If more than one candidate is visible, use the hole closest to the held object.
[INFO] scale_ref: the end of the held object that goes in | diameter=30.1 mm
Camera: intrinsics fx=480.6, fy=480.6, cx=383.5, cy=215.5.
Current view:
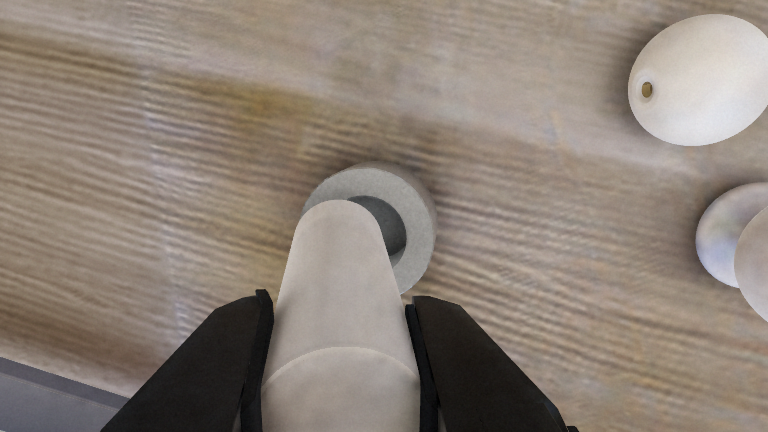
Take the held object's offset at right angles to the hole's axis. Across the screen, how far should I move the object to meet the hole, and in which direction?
5.5 mm to the right

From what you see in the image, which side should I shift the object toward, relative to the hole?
The right
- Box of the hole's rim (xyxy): [324, 195, 406, 277]

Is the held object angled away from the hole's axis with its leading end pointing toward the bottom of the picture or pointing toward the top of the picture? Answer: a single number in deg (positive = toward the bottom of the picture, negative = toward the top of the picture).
-5

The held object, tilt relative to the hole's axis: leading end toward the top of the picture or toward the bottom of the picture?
Up
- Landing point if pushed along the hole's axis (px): [350, 229]

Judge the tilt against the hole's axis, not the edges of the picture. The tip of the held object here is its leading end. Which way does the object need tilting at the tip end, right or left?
Right

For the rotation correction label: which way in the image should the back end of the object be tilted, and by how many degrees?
Left, 14°

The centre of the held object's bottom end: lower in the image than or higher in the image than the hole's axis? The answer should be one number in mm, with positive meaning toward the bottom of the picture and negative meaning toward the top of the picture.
-2.6

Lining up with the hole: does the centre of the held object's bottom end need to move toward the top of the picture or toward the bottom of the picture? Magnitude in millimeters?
2.6 mm down
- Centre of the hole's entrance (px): [364, 236]
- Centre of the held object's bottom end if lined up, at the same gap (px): [354, 250]
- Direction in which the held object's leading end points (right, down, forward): [-0.09, -0.28, 0.96]
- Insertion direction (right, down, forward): [0.15, -0.20, 0.97]
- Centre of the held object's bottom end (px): [338, 242]
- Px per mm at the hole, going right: 2.6
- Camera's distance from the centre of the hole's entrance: 18.2 cm
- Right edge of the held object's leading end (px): [382, 240]
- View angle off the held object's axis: 19 degrees
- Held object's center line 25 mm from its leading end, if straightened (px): [317, 263]
